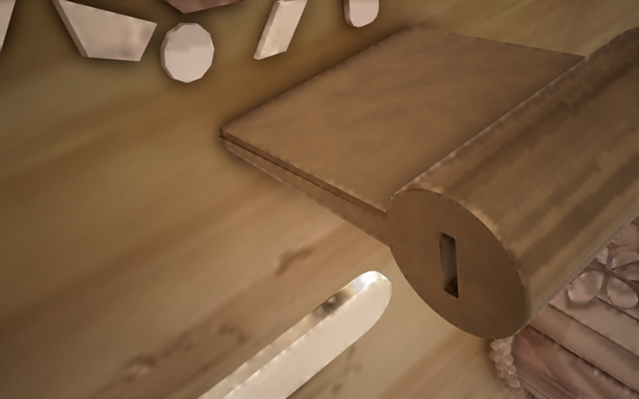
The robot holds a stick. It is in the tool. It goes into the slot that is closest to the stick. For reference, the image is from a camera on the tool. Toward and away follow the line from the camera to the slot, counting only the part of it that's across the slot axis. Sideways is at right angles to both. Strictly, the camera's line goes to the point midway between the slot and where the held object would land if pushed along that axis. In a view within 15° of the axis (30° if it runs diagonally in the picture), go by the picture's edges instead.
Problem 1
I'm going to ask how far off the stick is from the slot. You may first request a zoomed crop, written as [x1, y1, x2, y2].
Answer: [170, 79, 490, 399]
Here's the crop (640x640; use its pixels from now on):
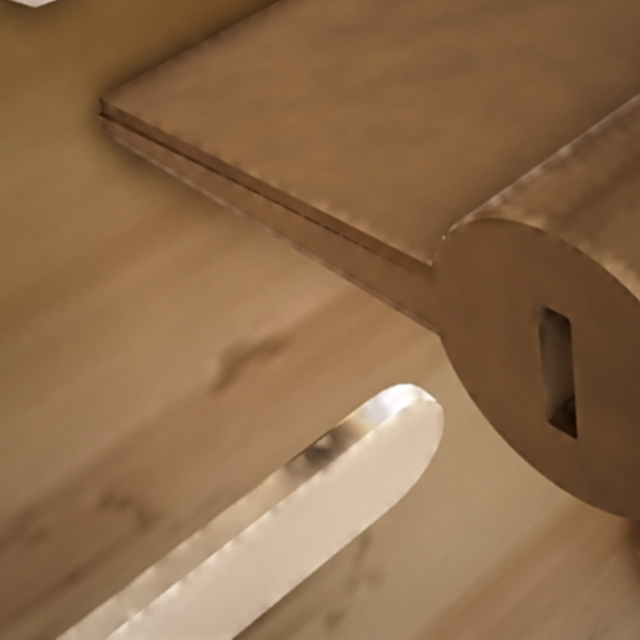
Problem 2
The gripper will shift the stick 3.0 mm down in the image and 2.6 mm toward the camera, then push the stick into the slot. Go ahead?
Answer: Not yet. Twist the stick 10° counterclockwise, as seen from its back end. Then make that move, and push it straight in.
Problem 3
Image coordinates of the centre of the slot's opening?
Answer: (557, 373)
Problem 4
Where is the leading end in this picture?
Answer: (435, 412)
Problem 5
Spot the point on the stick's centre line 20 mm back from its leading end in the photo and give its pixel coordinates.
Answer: (187, 608)
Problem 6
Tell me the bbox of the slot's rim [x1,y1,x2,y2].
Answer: [536, 301, 577, 440]
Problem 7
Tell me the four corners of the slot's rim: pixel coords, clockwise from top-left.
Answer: (536, 301), (570, 318), (577, 440), (546, 422)
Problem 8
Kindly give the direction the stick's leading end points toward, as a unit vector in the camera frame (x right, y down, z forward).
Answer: [0.75, -0.50, 0.43]
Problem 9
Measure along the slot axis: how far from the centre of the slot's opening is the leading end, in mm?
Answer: 7.4 mm
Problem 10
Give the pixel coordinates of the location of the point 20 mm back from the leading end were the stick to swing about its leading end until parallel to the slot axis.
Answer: (189, 609)
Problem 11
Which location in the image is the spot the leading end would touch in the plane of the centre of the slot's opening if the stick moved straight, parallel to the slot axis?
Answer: (511, 351)
